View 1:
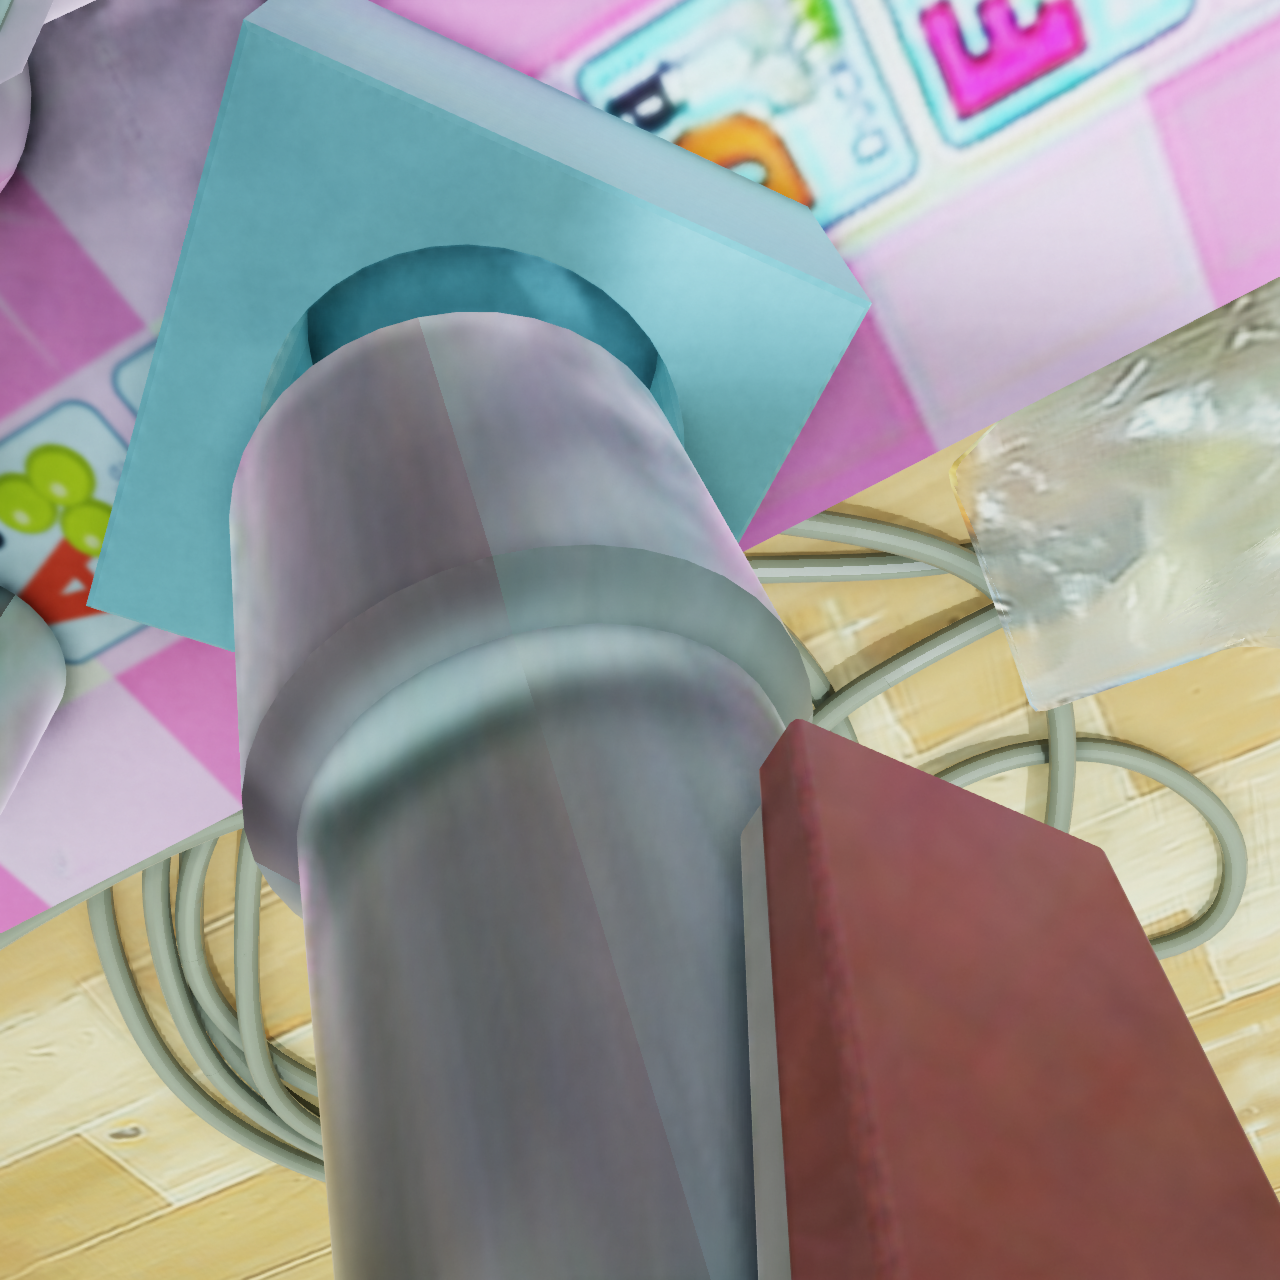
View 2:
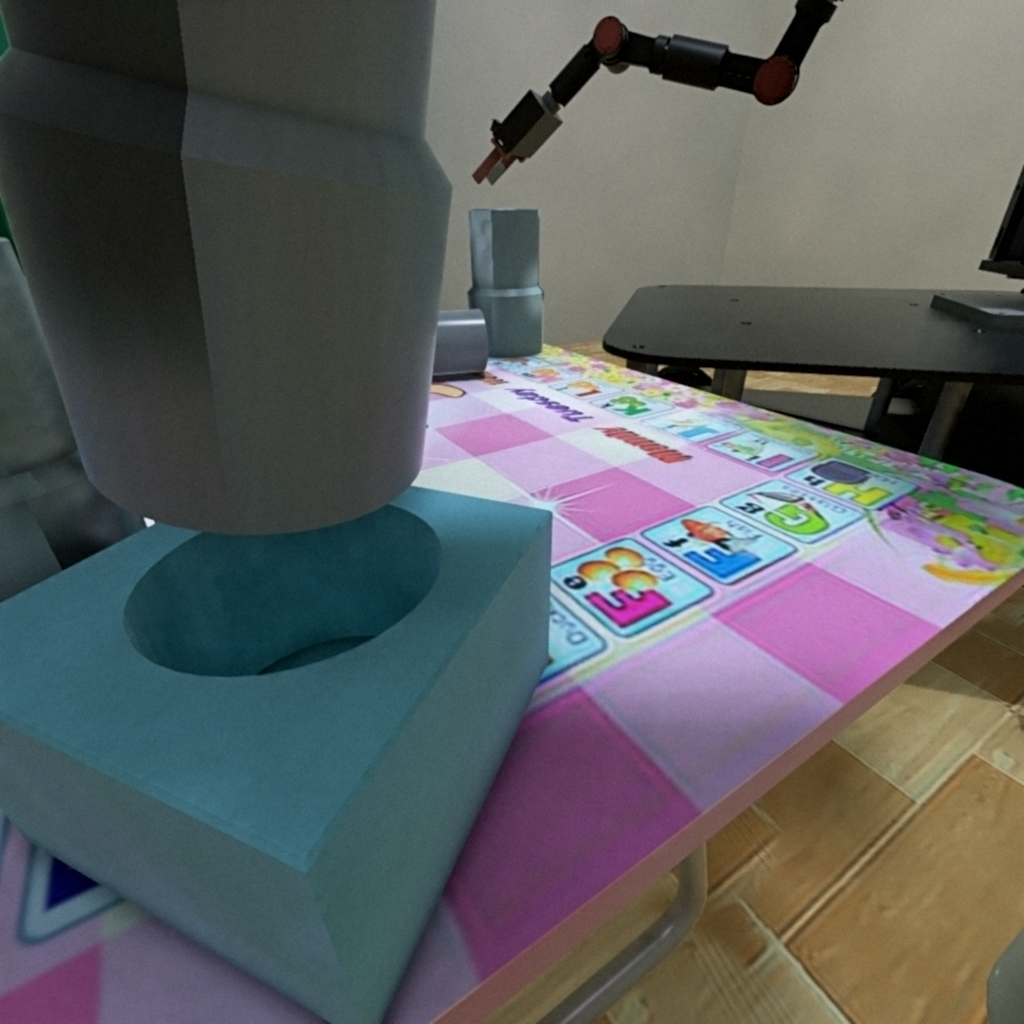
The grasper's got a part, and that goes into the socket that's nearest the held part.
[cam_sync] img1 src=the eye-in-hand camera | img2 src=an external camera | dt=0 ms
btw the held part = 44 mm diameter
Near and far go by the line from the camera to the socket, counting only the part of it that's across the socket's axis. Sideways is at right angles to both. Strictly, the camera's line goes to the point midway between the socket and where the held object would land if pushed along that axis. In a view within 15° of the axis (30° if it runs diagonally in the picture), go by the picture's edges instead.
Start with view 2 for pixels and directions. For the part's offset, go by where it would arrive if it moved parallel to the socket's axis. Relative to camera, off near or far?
Far
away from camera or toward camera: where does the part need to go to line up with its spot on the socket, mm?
toward camera, 2 mm
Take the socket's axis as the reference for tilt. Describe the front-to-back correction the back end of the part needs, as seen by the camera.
Leaning away from the camera
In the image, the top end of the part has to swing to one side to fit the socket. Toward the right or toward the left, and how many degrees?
Toward the left, 8°
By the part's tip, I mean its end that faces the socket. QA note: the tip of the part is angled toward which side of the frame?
Left
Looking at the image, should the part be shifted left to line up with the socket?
Yes
